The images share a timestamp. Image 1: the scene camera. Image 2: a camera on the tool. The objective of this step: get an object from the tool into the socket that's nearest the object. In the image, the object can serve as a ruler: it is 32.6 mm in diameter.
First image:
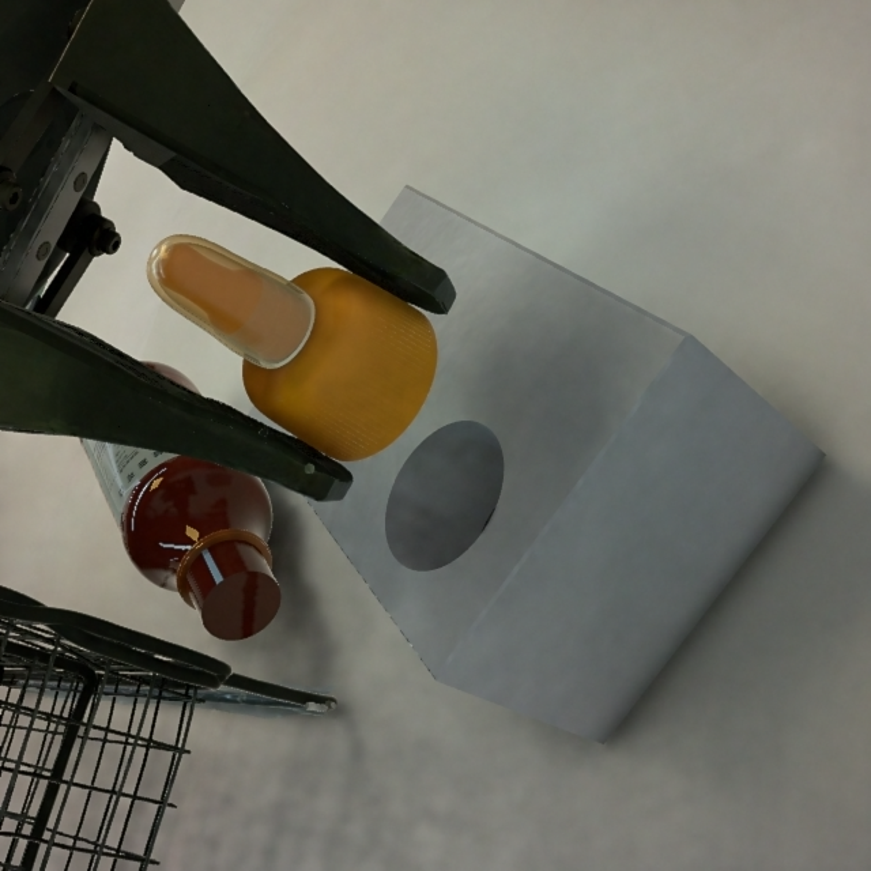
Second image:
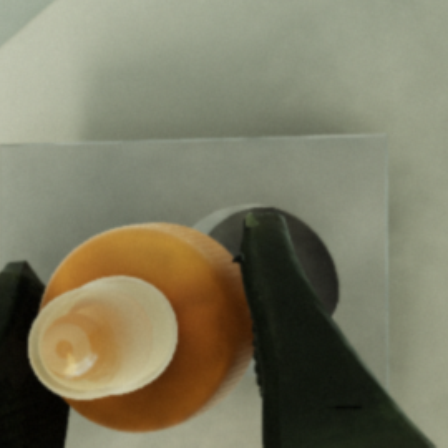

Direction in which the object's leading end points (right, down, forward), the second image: [0.27, 0.10, 0.96]
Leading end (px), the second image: (159, 321)

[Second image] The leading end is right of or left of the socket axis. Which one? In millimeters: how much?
Left, 12 mm

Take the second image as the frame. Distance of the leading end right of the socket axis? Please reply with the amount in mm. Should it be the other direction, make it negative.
-12
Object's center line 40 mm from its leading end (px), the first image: (208, 281)
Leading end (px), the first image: (373, 383)
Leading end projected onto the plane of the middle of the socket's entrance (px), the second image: (189, 305)
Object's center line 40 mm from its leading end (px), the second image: (83, 330)
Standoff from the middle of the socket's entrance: 27 mm

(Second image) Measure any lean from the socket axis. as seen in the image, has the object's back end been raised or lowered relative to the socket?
it's been raised.

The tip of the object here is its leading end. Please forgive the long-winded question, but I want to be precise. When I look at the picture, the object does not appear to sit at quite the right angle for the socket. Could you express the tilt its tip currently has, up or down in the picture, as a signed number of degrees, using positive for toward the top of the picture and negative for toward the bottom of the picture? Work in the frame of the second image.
-5°
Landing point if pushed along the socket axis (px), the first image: (467, 441)
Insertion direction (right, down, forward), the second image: [0.26, 0.01, 0.97]
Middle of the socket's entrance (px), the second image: (250, 290)

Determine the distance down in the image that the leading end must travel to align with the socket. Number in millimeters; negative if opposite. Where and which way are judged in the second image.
-3

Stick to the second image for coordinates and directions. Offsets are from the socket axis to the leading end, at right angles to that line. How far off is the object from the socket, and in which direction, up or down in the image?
3 mm down
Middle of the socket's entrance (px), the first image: (441, 494)
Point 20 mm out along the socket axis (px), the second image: (236, 299)
